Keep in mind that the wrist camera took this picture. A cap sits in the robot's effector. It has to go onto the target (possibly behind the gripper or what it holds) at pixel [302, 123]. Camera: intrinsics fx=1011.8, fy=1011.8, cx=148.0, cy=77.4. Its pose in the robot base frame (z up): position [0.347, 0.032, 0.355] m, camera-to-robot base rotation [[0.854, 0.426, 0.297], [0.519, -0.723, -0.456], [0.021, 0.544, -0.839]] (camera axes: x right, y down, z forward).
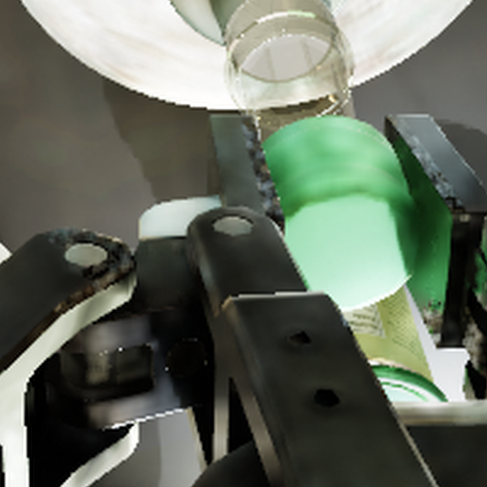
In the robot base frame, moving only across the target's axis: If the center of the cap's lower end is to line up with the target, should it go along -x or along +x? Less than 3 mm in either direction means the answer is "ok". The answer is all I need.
ok

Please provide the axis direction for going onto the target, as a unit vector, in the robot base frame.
[0.00, 0.00, -1.00]

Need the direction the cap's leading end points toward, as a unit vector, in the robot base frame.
[0.00, -0.02, -1.00]

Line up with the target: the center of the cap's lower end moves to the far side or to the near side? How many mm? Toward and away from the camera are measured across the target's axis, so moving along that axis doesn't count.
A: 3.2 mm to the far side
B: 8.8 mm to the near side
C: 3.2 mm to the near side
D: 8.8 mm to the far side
A

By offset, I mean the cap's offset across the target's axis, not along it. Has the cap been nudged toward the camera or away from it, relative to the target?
Toward it

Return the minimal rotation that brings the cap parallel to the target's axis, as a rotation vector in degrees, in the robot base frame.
[1, 0, 0]
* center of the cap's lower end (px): [320, 177]
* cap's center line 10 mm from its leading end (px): [331, 217]
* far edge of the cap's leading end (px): [335, 233]
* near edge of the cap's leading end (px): [305, 117]
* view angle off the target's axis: 37°
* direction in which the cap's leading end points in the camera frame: [-0.03, -0.53, 0.85]
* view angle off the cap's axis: 39°

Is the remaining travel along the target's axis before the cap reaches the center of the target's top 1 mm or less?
no
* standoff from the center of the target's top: 19.9 mm
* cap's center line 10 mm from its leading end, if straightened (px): [331, 218]
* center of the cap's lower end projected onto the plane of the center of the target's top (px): [302, 109]
